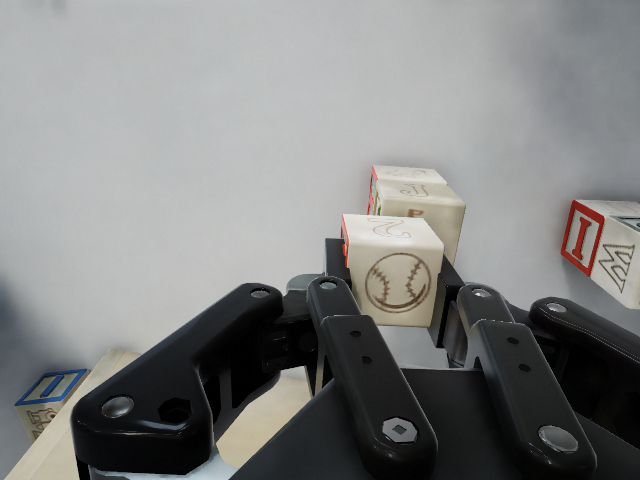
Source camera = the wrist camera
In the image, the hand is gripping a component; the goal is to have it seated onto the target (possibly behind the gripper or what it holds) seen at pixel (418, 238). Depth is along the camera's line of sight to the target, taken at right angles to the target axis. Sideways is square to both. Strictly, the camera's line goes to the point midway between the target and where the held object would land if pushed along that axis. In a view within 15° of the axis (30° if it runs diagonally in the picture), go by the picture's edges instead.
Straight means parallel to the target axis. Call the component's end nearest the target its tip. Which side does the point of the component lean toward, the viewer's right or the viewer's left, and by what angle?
The viewer's left, 3°

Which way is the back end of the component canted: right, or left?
It's canted right.

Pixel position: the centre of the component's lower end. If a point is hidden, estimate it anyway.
[378, 252]

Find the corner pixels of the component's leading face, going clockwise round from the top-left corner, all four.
[341, 212], [423, 217], [412, 289], [335, 286]

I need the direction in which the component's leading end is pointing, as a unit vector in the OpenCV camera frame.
[-0.02, -0.34, 0.94]

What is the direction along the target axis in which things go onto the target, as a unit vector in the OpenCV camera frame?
[0.03, -0.35, 0.94]

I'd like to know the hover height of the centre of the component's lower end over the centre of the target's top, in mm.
2.5

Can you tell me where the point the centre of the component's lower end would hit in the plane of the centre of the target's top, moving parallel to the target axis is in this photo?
[377, 250]

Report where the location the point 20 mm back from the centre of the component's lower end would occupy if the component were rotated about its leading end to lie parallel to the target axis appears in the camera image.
[383, 274]

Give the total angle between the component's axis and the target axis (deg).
3
